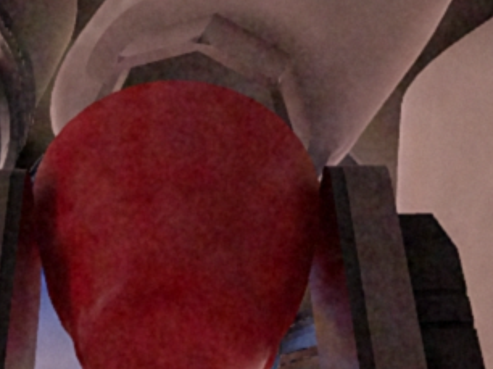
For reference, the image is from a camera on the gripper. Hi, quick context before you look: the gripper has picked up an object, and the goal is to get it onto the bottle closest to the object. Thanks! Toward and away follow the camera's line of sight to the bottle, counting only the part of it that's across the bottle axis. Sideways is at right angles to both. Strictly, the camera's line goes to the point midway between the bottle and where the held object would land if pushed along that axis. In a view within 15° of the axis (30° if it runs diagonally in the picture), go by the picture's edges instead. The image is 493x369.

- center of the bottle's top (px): (188, 147)

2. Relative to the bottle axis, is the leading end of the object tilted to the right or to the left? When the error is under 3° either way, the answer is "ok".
left

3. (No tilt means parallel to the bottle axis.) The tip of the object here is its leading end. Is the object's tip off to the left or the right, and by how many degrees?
The left, 12°
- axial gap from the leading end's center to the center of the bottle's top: 8 mm

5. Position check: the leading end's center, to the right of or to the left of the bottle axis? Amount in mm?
2 mm right

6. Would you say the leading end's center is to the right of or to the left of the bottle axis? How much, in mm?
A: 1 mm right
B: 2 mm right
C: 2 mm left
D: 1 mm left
B
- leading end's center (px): (176, 210)
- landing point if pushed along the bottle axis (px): (190, 181)

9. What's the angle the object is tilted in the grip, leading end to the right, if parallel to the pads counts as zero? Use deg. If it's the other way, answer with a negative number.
+1

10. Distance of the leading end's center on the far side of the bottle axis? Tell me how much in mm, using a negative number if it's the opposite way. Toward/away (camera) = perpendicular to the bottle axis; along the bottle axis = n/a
+4

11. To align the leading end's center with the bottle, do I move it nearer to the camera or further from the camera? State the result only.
nearer
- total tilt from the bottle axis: 12°
